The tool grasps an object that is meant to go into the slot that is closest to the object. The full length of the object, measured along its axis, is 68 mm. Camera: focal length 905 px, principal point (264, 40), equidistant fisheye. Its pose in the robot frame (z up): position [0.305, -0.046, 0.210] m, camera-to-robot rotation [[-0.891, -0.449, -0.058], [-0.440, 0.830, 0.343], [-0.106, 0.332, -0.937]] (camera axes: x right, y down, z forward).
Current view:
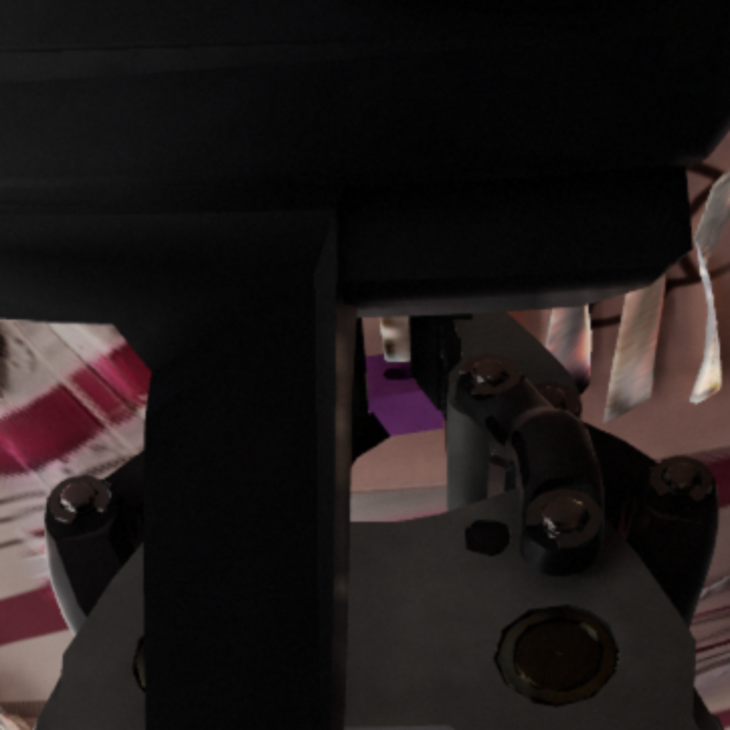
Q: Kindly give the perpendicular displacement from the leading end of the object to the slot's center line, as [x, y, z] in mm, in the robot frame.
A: [-0.7, 0.7, 2.5]
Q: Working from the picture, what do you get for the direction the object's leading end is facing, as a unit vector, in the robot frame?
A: [-0.51, 0.78, -0.37]
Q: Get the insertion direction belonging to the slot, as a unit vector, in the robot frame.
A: [-0.50, 0.78, -0.37]
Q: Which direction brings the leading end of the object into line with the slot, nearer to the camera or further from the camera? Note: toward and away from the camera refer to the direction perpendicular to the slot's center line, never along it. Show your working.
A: Leading end at (403, 358), slot at (404, 372)
Gap along the axis ≈ 2.4 mm
Pushed straight in, it lands at (403, 362)
Its miss has a component of 10.0 px further from the camera
Scale that way ≈ 3.73 px/mm
Offset = 10.0 / 3.73 = 2.7 mm
So: nearer
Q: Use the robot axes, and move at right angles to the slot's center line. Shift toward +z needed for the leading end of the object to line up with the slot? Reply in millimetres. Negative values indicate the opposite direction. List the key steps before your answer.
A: Move to the right ≈ 0.2 mm, along [-0.84, -0.54, 0.00]
Move further from the camera ≈ -2.7 mm, along [0.20, -0.31, -0.93]
z: 0.2 × 0.0 + -2.7 × -0.93 = 2.5 mm
So: 2.5
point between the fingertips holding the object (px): (395, 261)
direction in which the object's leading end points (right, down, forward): [0.15, 0.75, 0.64]
